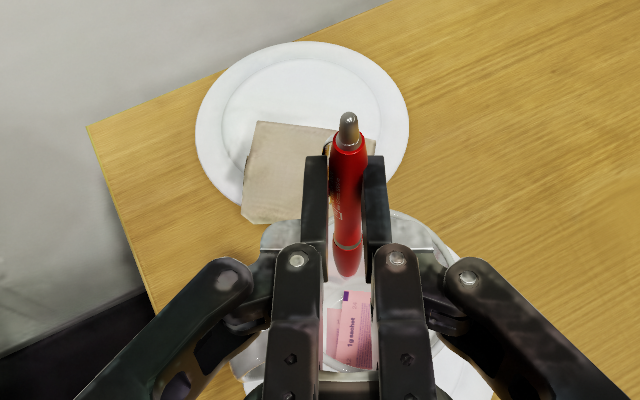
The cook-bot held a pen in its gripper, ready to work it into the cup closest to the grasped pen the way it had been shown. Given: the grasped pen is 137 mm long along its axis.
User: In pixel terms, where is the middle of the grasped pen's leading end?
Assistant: [347, 276]
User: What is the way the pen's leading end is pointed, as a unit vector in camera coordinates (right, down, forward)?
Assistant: [0.04, 0.46, 0.89]
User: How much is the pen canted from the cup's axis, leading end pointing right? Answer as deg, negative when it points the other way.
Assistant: +1
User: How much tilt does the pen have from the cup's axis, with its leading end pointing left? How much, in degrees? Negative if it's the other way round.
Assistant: -1
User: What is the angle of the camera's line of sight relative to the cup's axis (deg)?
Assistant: 18
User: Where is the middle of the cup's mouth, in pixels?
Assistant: [372, 285]
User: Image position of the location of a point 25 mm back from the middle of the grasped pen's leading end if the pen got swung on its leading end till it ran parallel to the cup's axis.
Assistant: [347, 259]
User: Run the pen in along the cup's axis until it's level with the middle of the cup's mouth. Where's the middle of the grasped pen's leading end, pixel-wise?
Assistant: [347, 277]
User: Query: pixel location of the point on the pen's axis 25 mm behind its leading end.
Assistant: [347, 259]
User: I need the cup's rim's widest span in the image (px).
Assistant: 164
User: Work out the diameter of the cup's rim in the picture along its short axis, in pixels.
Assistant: 156
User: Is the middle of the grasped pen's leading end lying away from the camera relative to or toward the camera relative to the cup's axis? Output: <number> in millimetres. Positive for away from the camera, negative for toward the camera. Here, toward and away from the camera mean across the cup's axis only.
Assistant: +2.4
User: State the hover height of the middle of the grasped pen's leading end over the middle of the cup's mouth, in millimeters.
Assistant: 1.6
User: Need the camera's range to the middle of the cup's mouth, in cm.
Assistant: 27.4 cm
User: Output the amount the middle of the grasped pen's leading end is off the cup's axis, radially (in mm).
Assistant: 13.5
